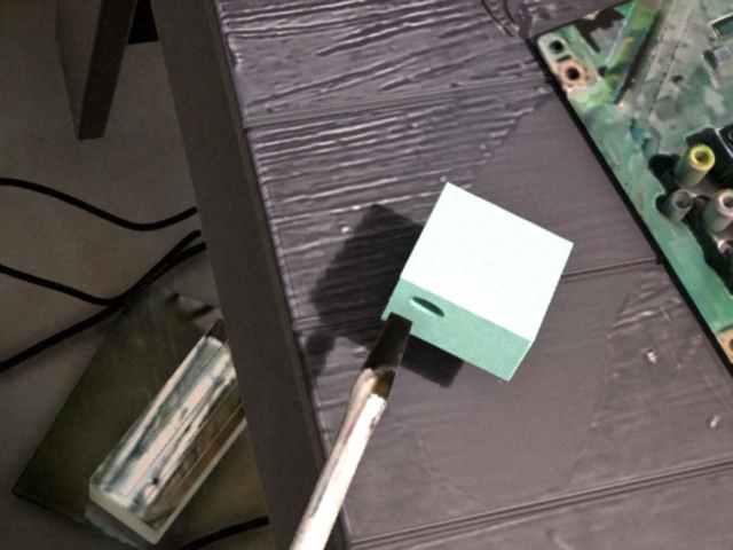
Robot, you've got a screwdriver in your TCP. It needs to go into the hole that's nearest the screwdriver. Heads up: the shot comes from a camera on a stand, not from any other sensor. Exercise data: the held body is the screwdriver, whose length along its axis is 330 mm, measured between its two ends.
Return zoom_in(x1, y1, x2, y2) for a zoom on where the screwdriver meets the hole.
zoom_in(340, 280, 470, 410)
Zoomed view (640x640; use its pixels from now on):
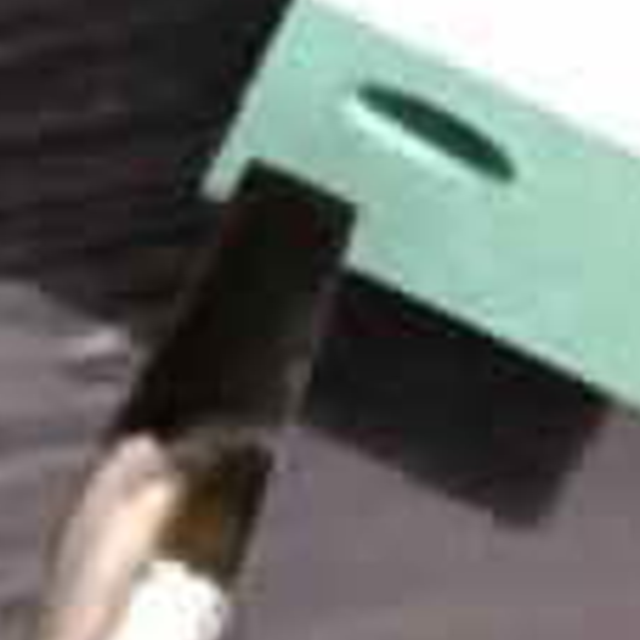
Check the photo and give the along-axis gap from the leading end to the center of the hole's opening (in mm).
3.0 mm
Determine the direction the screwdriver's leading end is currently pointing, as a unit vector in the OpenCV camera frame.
[0.33, -0.77, 0.55]
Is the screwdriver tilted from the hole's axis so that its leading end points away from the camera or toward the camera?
Toward
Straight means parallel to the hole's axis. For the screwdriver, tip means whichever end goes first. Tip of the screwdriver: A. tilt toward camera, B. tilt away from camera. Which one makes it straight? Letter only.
B
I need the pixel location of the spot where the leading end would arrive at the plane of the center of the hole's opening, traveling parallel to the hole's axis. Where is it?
(325, 142)
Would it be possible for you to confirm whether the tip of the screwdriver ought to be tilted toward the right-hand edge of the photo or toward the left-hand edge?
It ought to be tilted toward the right-hand edge.
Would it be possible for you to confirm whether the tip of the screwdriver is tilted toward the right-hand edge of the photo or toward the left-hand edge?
It is tilted toward the left-hand edge.
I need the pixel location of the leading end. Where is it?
(304, 183)
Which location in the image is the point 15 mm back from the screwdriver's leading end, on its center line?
(205, 424)
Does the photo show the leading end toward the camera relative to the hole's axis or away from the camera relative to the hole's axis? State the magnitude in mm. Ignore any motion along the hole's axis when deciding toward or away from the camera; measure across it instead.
Away, 4.0 mm
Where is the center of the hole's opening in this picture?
(426, 134)
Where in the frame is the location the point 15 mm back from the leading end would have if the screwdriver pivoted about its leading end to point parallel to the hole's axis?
(197, 400)
